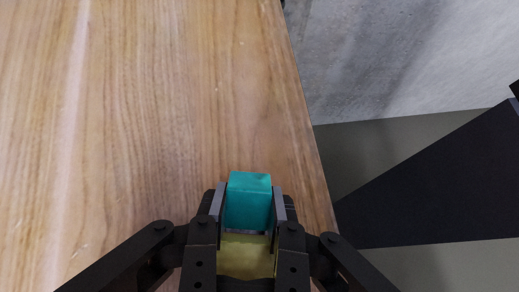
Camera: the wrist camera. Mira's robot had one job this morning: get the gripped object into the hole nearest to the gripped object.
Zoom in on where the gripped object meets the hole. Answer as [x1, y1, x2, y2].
[200, 180, 300, 280]
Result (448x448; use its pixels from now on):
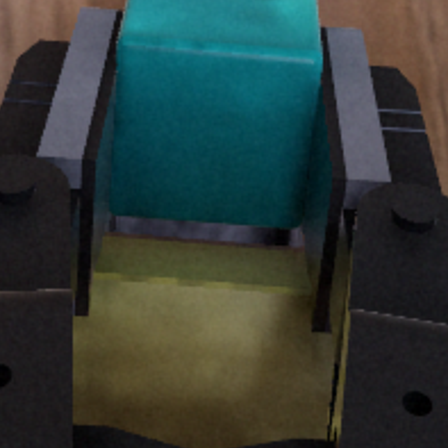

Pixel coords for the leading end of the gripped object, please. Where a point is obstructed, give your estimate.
(208, 170)

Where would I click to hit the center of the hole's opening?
(202, 211)

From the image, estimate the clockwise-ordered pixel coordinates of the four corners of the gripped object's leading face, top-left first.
(125, 114), (296, 127), (302, 234), (105, 219)

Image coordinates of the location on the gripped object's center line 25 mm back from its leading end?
(222, 13)

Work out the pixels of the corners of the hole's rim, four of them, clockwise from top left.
(114, 180), (293, 194), (304, 247), (95, 230)

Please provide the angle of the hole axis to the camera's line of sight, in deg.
75°

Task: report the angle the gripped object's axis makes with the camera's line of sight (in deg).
55°

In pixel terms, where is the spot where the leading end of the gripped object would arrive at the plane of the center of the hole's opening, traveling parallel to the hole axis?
(203, 216)

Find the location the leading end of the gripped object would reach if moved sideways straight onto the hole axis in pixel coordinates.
(206, 165)

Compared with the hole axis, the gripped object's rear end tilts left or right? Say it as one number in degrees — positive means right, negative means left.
0

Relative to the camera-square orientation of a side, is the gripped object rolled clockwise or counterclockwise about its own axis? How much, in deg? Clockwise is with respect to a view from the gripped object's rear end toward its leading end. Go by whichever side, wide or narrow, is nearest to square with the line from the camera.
Counterclockwise, 1°

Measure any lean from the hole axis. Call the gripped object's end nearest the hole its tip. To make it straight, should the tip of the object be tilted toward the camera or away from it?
The tip should be tilted 21° toward the camera.

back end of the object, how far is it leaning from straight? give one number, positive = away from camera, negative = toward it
-21°
